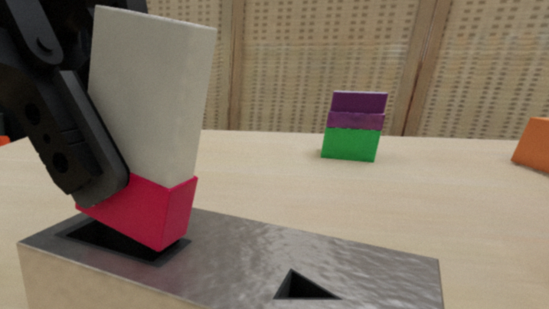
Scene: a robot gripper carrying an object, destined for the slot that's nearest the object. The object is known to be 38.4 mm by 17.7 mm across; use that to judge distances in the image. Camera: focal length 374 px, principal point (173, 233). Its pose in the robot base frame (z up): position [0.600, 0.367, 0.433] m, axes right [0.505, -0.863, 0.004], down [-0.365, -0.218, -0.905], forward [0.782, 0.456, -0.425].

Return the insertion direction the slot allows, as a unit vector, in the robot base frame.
[0.00, 0.00, -1.00]

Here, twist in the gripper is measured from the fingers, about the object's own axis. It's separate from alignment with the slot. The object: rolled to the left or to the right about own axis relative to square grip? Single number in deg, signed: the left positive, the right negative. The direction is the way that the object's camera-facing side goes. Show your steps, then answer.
Across its lower end, its midline runs from (91, 201) to (173, 242)
Square in the fingers, that would run from (90, 202) to (174, 242)
So it's rolled about 2° to the left
Answer: 2

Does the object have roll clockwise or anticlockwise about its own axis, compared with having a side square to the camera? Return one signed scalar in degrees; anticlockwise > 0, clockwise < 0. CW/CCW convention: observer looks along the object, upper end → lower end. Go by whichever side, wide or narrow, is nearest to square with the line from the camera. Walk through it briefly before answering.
Across its lower end, its midline runs from (91, 201) to (173, 242)
Square to the camera, that would run from (76, 214) to (182, 227)
So it's rolled about 36° clockwise
Answer: -36

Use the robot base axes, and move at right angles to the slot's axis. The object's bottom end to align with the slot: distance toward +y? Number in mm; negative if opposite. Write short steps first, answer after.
Move to the right ≈ -3.3 mm, along [0.62, -0.79, 0.00]
Move further from the camera ≈ 2.4 mm, along [0.79, 0.62, 0.00]
y: -3.3 × -0.79 + 2.4 × 0.62 = 4.1 mm
Answer: 4.1

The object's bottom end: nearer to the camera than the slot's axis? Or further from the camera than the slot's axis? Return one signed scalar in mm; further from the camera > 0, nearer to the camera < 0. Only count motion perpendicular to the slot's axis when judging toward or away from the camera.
-2.4

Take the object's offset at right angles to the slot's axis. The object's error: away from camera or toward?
Toward the camera.

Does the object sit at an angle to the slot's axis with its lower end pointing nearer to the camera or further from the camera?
Further

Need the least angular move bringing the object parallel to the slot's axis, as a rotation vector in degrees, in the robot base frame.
[-11, 0, 0]

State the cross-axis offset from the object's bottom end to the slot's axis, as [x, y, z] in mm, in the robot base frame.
[-0.2, 4.1, 0.0]

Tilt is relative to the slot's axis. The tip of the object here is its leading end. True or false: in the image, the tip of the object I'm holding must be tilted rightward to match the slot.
True
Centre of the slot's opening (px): (121, 237)
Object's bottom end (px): (130, 221)
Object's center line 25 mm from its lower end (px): (138, 155)
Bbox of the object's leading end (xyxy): [73, 195, 187, 252]
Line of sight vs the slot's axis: 64 degrees
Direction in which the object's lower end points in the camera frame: [-0.16, 0.85, 0.51]
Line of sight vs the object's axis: 60 degrees
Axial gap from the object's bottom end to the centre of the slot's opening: 7.7 mm
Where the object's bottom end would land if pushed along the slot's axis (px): (131, 240)
